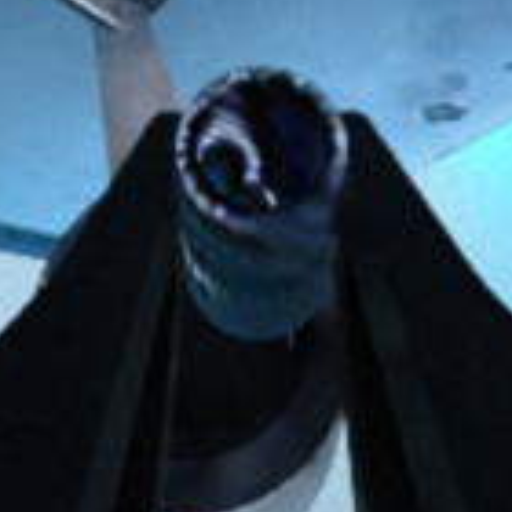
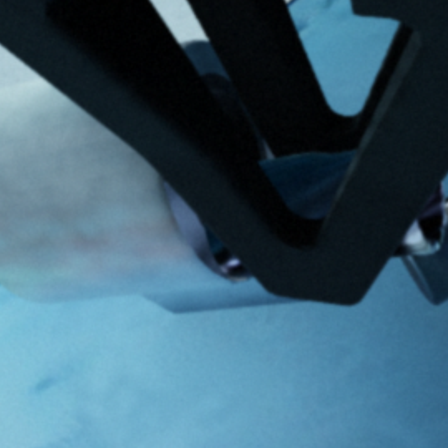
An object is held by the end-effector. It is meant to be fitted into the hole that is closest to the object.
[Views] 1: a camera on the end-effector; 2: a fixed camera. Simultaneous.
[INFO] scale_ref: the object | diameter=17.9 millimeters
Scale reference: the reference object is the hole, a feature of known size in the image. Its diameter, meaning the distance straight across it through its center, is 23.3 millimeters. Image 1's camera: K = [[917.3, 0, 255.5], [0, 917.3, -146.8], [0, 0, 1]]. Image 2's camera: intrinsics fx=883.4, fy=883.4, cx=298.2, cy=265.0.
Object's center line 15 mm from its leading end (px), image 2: (318, 211)
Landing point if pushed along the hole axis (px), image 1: (258, 261)
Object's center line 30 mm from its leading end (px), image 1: (261, 152)
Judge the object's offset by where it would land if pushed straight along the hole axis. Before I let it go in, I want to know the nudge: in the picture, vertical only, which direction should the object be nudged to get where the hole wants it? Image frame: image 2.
Up
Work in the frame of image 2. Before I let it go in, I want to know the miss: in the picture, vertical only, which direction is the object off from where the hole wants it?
Down
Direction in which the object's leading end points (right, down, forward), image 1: [-0.01, 0.68, 0.74]
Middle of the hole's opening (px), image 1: (193, 318)
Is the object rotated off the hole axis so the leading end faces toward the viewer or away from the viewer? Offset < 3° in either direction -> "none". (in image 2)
none
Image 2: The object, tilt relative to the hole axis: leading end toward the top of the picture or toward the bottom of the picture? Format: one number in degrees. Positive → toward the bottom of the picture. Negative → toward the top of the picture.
0
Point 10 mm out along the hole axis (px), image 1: (188, 290)
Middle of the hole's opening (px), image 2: (227, 161)
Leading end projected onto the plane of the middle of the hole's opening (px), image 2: (231, 223)
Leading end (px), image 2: (233, 222)
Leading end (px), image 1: (258, 259)
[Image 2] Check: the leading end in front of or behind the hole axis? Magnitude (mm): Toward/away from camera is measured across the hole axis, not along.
In front, 2.0 mm
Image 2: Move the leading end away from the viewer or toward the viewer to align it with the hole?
Away
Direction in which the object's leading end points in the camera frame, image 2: [-0.89, 0.09, 0.45]
